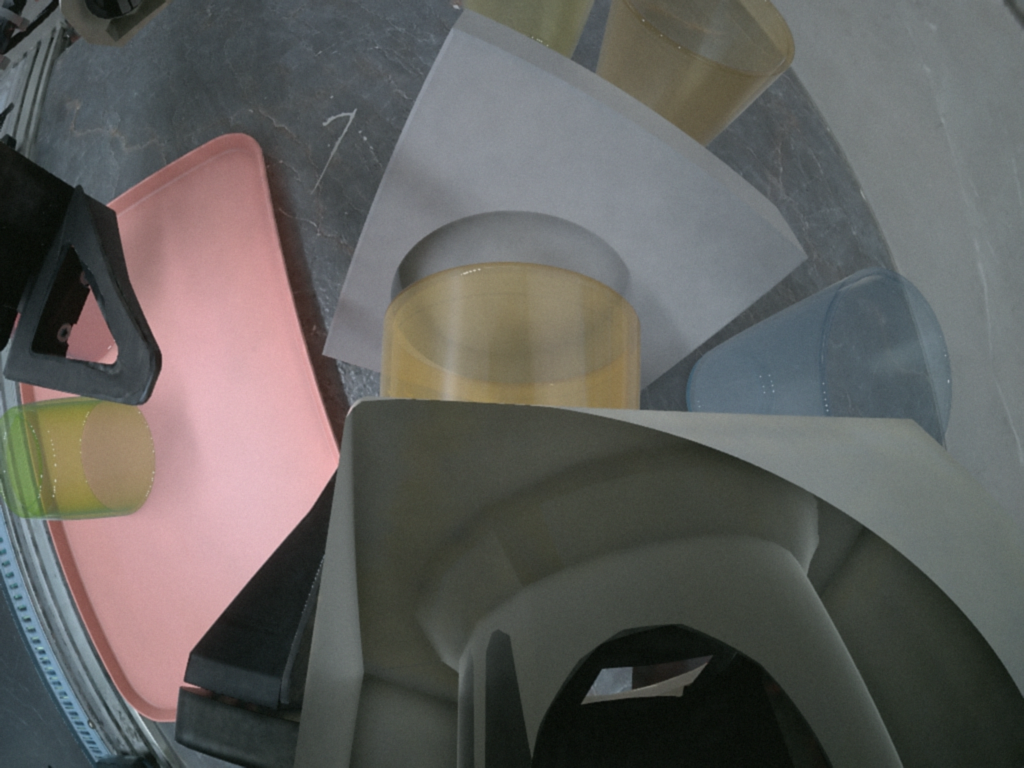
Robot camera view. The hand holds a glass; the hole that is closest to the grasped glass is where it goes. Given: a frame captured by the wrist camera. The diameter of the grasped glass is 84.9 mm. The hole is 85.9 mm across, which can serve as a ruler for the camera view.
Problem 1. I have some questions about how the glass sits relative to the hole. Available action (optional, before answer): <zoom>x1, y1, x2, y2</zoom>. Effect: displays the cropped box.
<zoom>290, 130, 770, 610</zoom>
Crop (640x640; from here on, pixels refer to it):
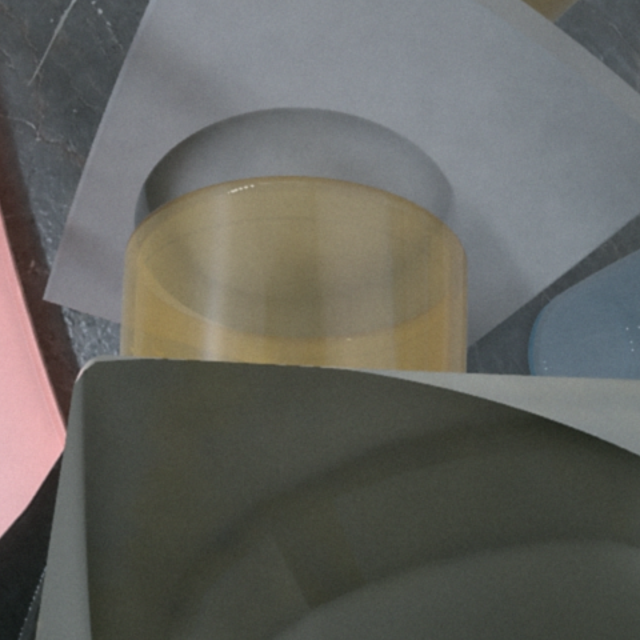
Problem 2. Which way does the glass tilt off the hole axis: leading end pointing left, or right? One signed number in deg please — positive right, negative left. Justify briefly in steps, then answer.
Leading end at [295, 275]
20 mm back along its center line: [293, 350]
If it were straight, that would be at [294, 341]
The difference has a component of 0.7 px left
At about 4.28 px/mm, that's 0.7 / 4.28 = 0.2 mm
Its back end leans asin(0.2 / 20) = 1° that way, so its leading end points right
Answer: 1
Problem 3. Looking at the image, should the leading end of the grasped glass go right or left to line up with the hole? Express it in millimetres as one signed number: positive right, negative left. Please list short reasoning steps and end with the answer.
Leading end at [295, 275], hole at [297, 244]
Gap along the axis ≈ 11.2 mm
Pushed straight in, it lands at [296, 243]
Its miss has a component of 0.8 px left
Scale that way ≈ 3.82 px/mm
Offset = 0.8 / 3.82 = 0.2 mm
Answer: 0.2
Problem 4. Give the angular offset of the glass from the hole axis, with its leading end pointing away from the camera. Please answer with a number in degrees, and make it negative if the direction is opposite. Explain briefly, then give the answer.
Leading end at [295, 275]
20 mm back along its center line: [293, 350]
If it were straight, that would be at [294, 341]
The difference has a component of 10.6 px farther from the camera
At about 2.4 px/mm, that's 10.6 / 2.4 = 4.4 mm
Its back end leans asin(4.4 / 20) = 13° that way, so its leading end points closer to the camera
Answer: -13
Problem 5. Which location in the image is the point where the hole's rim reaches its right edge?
[457, 249]
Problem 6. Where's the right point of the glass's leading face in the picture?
[461, 281]
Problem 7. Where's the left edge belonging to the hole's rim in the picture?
[136, 243]
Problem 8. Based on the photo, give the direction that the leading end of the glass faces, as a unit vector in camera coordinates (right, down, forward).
[0.03, -0.93, 0.38]
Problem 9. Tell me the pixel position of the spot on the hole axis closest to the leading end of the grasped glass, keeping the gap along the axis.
[296, 276]
